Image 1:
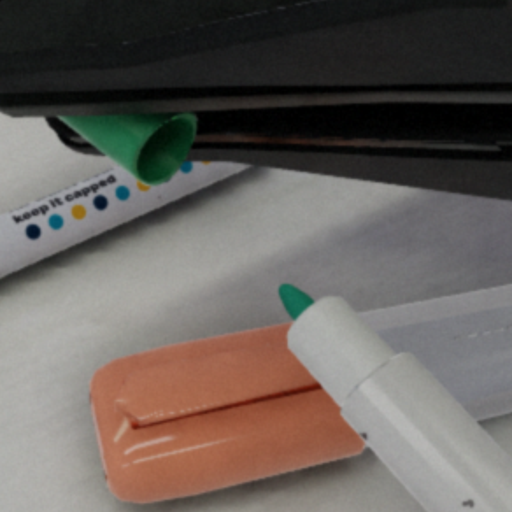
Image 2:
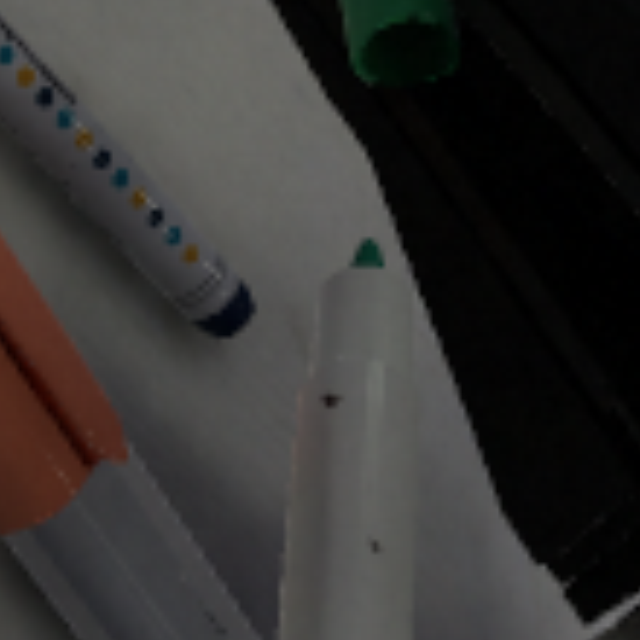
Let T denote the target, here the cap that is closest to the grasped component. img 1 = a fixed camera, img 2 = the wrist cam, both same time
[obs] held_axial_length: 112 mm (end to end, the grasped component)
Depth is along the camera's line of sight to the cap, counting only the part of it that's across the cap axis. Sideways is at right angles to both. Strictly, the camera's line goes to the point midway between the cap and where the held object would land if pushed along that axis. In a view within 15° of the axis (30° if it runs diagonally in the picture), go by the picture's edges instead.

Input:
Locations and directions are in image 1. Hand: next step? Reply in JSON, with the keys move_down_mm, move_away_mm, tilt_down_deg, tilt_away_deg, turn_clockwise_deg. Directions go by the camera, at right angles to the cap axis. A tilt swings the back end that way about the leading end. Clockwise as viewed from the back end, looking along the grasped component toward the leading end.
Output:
{"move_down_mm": -4.7, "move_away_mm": -6.0, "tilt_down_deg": -9, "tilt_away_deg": -5, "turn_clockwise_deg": 0}
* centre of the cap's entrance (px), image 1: (165,150)
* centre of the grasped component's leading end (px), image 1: (280,285)
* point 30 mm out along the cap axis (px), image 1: (328,275)
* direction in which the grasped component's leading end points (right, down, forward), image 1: [-0.66, -0.66, 0.35]
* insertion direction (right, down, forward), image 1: [-0.74, -0.53, 0.41]
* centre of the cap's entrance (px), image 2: (408,52)
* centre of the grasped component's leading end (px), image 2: (369,240)
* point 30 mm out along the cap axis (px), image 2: (450,273)
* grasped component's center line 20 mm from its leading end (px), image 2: (359,407)
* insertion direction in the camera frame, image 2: [-0.11, -0.92, 0.37]
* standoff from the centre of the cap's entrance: 22.9 mm
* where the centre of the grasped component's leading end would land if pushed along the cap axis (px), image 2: (342,76)
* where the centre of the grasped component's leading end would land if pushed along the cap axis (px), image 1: (162,191)
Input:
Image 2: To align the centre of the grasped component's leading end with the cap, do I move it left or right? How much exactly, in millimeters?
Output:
7.4 mm right
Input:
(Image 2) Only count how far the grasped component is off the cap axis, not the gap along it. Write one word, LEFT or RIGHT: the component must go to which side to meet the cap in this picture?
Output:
RIGHT
